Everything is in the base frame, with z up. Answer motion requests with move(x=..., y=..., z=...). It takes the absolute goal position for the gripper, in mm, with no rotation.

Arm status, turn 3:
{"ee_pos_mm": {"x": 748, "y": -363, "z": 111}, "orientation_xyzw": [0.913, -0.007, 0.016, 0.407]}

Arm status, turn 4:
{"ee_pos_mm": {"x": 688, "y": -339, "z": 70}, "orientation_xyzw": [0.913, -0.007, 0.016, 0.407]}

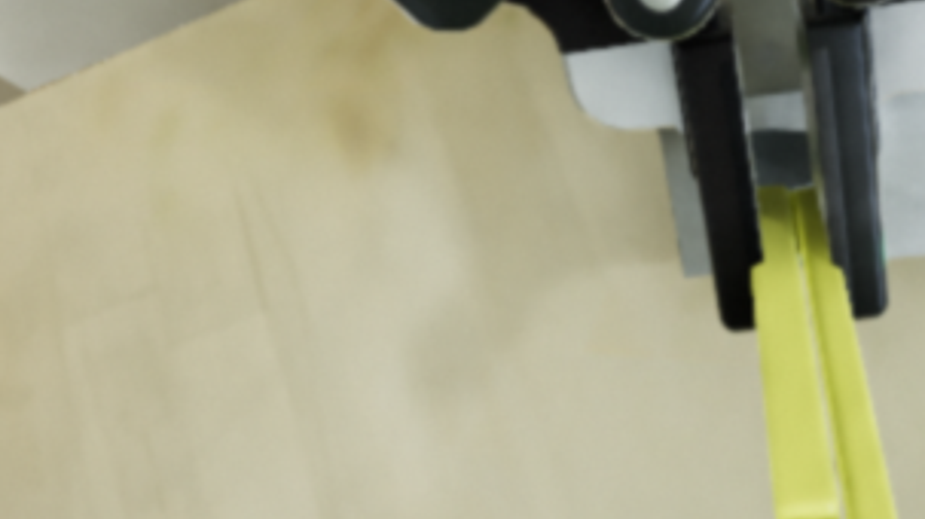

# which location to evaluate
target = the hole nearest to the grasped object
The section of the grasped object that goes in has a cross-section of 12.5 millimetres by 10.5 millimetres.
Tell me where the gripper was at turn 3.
{"x": 748, "y": -363, "z": 111}

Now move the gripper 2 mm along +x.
move(x=690, y=-339, z=70)

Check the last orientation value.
[0.913, -0.007, 0.016, 0.407]
